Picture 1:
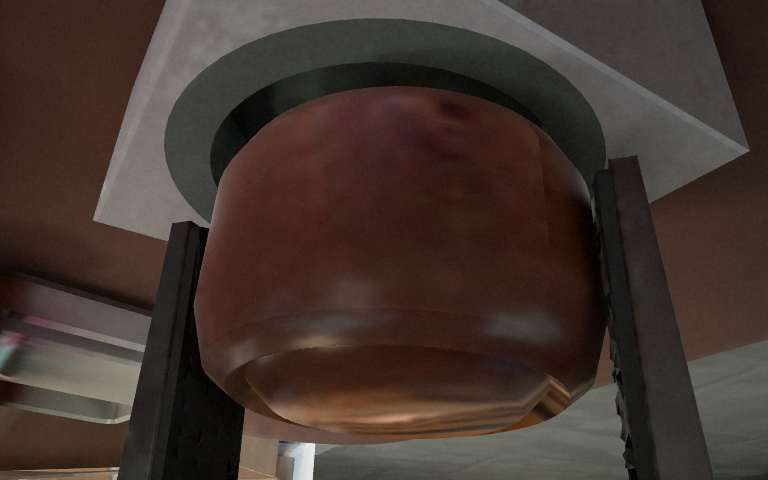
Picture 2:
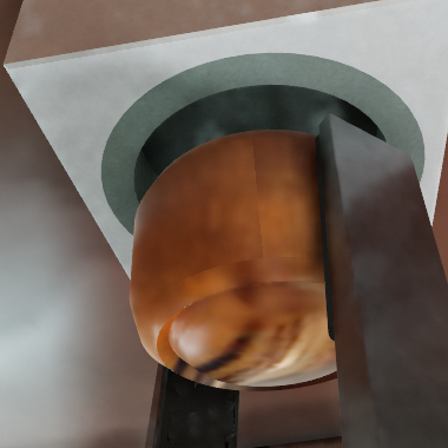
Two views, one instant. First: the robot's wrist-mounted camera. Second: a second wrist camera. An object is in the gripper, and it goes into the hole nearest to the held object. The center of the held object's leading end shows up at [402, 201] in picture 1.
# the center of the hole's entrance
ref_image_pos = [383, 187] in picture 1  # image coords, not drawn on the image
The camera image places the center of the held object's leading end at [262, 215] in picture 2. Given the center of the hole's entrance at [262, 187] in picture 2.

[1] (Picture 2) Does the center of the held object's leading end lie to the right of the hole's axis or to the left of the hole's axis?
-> Left
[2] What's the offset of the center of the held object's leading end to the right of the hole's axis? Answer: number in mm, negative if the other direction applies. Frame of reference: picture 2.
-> -0.7
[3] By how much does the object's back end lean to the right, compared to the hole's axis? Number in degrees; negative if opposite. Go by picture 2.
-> +1
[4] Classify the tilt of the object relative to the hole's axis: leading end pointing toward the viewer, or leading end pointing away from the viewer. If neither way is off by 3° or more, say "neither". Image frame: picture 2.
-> neither
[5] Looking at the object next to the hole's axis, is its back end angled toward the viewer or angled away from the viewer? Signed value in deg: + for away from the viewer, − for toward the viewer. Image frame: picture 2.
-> 0
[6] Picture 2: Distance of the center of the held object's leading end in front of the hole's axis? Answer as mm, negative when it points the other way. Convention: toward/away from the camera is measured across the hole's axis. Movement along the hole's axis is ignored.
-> -5.3
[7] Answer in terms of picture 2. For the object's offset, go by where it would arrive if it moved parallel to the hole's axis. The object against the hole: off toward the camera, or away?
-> away
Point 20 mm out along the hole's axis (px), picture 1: [380, 276]
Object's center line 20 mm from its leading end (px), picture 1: [399, 296]
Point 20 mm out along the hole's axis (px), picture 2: [267, 247]
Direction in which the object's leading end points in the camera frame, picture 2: [-0.05, -0.80, 0.59]
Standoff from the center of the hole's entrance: 5.6 mm
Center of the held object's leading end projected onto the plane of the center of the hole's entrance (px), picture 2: [261, 200]
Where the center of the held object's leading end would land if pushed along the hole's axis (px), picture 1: [402, 177]
